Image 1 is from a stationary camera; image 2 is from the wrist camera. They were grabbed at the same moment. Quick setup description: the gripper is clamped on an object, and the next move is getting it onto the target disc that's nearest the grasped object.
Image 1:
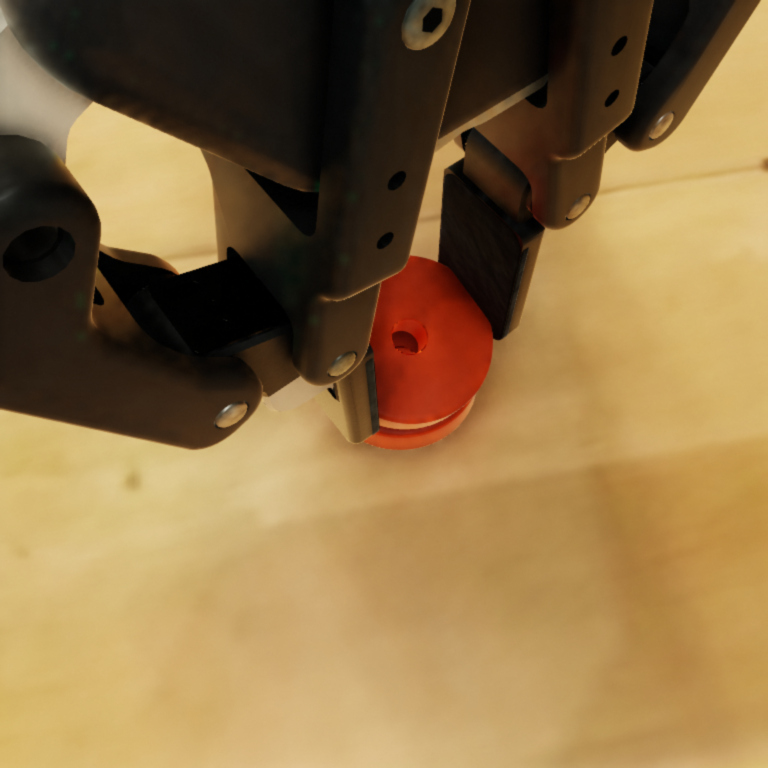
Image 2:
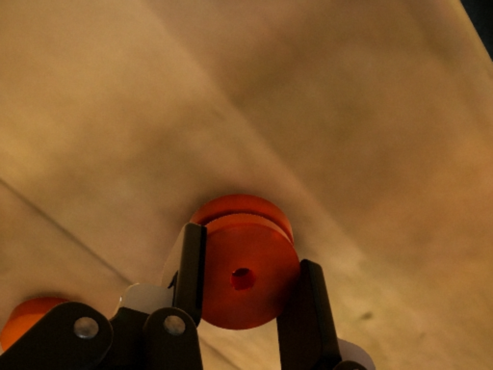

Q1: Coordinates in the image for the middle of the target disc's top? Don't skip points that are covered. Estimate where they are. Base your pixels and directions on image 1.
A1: [400, 361]

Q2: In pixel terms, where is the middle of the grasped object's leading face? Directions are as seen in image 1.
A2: [401, 347]

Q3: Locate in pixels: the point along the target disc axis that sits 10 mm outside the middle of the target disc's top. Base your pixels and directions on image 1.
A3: [400, 339]

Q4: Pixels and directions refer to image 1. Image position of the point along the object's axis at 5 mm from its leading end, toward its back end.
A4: [405, 341]

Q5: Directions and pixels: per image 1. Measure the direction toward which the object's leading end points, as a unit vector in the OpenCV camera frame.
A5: [-0.16, 0.21, 0.97]

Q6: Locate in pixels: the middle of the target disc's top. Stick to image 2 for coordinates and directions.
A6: [239, 253]

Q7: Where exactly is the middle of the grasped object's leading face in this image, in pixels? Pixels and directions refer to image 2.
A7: [238, 265]

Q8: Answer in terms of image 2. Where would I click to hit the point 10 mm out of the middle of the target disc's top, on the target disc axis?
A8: [239, 274]

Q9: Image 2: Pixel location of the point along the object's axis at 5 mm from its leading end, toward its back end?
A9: [241, 273]

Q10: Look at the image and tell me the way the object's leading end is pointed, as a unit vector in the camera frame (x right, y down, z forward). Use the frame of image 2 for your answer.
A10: [-0.15, -0.30, 0.94]

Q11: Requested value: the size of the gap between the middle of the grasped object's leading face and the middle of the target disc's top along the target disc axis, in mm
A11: 6 mm

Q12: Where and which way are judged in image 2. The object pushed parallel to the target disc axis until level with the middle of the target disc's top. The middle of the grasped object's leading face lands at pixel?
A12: [238, 253]

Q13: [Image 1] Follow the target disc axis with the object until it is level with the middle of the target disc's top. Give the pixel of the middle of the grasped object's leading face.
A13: [401, 361]

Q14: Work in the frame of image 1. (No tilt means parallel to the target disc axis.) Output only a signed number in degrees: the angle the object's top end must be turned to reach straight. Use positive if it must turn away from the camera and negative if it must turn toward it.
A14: 13.8

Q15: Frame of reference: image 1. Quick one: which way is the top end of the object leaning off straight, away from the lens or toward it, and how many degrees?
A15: Toward the lens, 13.8°

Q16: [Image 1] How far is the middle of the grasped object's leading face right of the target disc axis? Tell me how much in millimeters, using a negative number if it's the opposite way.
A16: 0

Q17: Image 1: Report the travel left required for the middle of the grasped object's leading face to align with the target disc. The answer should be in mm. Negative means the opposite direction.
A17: 0

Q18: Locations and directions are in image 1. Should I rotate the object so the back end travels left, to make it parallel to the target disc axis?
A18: yes

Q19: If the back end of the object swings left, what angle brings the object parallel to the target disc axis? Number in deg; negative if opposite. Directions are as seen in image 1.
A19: 10.0

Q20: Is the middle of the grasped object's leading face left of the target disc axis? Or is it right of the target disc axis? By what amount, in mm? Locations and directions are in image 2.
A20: 0 mm
